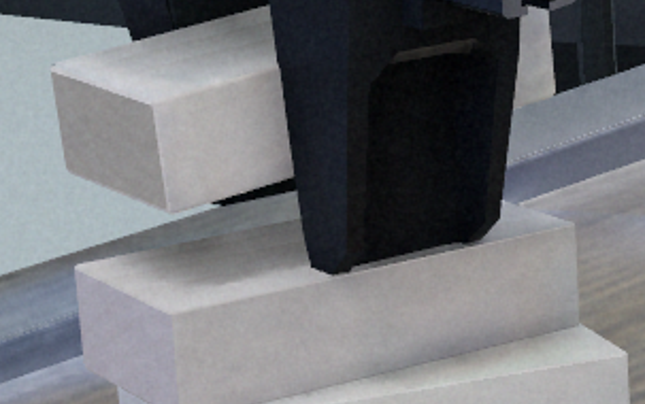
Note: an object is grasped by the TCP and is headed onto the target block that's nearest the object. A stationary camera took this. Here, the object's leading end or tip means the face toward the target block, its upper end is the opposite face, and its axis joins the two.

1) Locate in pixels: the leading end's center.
(313, 135)
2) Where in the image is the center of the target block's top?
(325, 243)
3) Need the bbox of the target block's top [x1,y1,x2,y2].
[69, 183, 580, 313]
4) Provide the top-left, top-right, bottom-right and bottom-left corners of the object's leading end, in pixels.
(63, 173), (435, 64), (559, 97), (170, 217)
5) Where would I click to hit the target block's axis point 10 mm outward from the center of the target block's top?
(320, 170)
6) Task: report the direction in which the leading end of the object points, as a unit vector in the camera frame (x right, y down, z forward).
[0.13, 0.93, 0.33]
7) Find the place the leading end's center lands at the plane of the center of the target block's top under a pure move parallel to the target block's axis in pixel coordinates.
(319, 230)
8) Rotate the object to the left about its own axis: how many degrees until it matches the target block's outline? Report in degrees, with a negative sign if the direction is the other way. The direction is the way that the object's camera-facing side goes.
+3
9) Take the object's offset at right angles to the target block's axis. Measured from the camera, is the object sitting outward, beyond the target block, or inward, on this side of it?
Outward
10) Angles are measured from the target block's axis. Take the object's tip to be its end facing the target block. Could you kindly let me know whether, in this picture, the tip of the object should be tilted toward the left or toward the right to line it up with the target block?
The tip should be tilted toward the left.
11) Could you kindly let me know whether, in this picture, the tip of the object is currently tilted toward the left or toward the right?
The tip is tilted toward the right.
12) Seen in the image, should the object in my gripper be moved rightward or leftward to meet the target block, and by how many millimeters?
Rightward, 1 mm
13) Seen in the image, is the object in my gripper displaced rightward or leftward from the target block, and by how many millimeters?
Leftward, 1 mm
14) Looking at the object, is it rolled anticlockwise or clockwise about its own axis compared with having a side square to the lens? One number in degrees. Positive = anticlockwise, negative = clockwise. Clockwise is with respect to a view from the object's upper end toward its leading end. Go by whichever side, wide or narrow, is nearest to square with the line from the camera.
+31
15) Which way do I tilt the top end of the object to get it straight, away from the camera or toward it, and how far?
Away from the camera, 4 degrees
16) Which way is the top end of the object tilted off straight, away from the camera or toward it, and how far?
Toward the camera, 4 degrees
